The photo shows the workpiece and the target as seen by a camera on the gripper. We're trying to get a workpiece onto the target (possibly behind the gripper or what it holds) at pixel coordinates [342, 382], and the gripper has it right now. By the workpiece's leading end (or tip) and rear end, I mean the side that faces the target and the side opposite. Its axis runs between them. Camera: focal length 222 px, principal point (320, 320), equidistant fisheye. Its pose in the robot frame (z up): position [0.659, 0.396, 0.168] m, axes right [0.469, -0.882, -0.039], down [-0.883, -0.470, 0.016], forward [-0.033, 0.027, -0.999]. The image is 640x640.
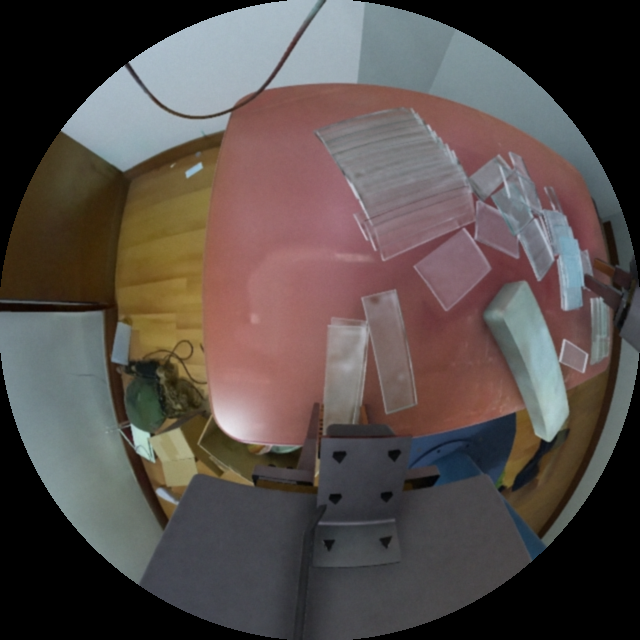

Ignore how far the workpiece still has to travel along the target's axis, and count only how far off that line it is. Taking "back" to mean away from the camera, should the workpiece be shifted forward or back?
forward
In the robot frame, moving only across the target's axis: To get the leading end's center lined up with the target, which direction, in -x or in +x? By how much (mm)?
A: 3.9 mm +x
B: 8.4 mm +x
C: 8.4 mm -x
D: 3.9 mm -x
A
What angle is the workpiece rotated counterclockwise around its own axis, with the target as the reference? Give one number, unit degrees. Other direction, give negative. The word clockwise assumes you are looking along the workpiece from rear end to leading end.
3
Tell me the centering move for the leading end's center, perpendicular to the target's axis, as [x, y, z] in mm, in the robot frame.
[3.9, 2.2, 0.0]
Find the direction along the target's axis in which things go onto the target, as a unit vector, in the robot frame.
[0.00, 0.00, -1.00]
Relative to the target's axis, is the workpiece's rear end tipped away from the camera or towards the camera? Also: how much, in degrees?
7 degrees away
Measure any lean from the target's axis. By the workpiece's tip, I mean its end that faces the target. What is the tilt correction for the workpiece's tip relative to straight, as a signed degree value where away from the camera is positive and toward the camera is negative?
+7°
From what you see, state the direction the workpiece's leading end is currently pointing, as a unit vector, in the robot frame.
[0.11, 0.07, -0.99]
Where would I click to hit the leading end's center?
(343, 392)
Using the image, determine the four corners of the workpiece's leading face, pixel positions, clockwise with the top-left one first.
(327, 324), (368, 326), (354, 443), (321, 443)
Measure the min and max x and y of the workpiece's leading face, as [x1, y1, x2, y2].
[321, 324, 368, 443]
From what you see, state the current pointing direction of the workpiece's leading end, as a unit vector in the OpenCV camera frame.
[0.03, -0.14, 0.99]
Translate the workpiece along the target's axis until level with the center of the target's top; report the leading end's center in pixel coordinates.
(342, 388)
